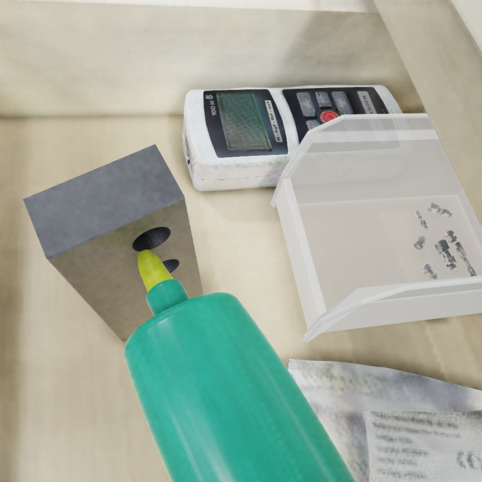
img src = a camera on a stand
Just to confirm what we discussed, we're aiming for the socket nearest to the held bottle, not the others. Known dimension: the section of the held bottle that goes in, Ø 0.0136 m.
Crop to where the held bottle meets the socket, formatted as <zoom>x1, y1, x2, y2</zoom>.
<zoom>60, 170, 270, 380</zoom>
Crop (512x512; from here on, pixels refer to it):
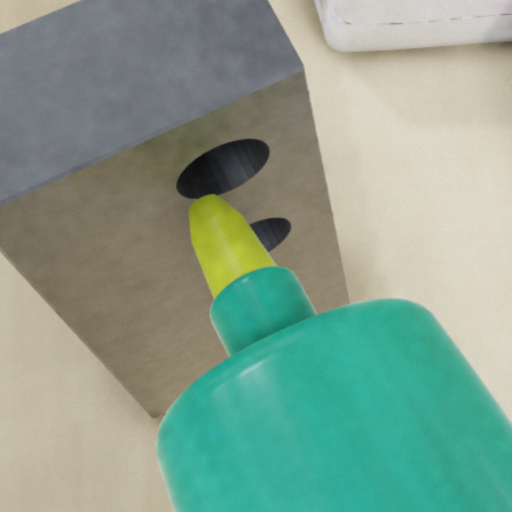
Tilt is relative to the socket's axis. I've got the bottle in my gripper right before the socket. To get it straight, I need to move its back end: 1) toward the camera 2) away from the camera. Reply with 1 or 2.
2
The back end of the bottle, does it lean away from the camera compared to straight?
No
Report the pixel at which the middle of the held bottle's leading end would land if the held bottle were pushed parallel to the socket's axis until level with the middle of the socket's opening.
[196, 189]
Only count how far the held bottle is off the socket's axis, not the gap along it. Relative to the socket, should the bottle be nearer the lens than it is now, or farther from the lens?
Nearer
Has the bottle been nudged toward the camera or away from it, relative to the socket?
Away from it
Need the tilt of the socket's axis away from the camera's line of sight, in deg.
63.1°
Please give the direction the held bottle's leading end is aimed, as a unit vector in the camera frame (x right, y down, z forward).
[-0.49, -0.75, 0.44]
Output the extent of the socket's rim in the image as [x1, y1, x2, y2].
[176, 138, 269, 198]
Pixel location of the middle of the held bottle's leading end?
[204, 204]
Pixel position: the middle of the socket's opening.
[223, 169]
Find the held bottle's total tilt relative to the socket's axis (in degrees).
5.3°
